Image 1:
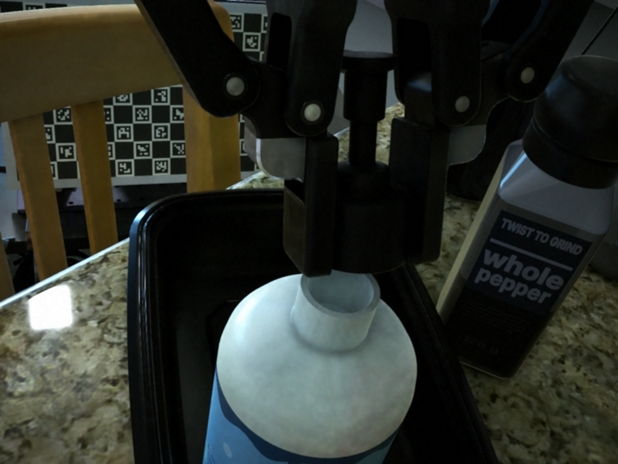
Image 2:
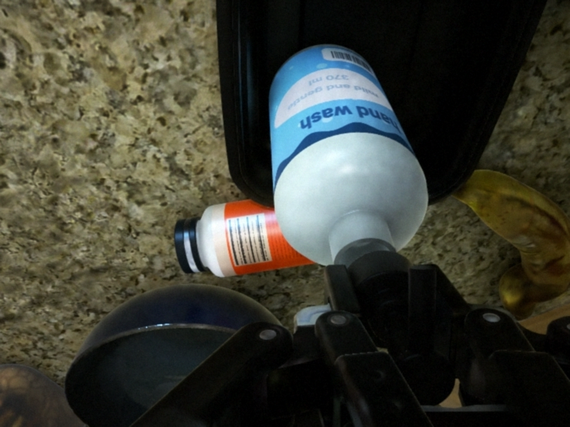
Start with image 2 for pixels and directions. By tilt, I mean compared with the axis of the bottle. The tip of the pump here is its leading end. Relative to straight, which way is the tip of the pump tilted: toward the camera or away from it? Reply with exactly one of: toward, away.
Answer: away
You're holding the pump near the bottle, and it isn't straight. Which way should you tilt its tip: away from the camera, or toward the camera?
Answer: toward
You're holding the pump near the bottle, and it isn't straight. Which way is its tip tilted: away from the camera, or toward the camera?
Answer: away
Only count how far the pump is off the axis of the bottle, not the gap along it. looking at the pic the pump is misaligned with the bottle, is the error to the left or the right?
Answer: to the right
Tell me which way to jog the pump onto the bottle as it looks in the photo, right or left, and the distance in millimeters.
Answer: Left, 3 millimeters
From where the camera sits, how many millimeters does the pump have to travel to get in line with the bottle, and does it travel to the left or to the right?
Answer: 3 mm, to the left
